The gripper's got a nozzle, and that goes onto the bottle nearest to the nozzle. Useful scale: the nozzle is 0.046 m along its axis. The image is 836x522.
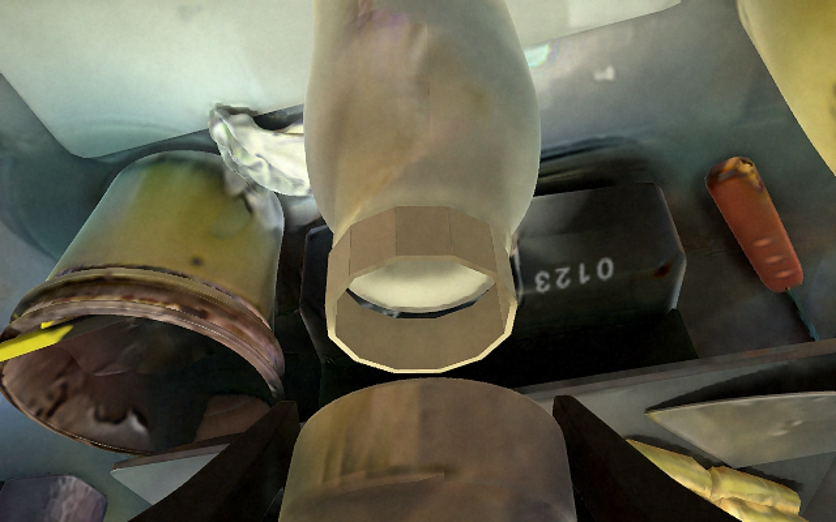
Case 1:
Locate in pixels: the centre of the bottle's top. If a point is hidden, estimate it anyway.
(420, 320)

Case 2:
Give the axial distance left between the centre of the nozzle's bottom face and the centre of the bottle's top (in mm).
30.3

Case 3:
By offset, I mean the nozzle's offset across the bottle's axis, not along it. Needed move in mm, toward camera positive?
-3.9 mm

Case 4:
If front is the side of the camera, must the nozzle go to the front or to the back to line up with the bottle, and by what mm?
To the back, 3.9 mm.

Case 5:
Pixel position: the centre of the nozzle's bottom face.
(428, 450)

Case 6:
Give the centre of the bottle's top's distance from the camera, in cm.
13.2 cm

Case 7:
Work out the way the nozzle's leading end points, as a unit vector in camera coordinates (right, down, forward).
[-0.02, -0.66, 0.75]

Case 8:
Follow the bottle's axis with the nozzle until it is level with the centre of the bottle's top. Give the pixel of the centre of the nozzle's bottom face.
(420, 308)

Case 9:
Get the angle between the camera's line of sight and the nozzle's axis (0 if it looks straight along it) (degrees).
58

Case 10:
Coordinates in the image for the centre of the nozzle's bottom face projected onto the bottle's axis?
(428, 460)

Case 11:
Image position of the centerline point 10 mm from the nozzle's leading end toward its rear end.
(430, 507)

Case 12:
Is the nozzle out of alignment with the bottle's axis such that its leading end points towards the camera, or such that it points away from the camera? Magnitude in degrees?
5 degrees away

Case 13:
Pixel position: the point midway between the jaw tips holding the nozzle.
(425, 425)
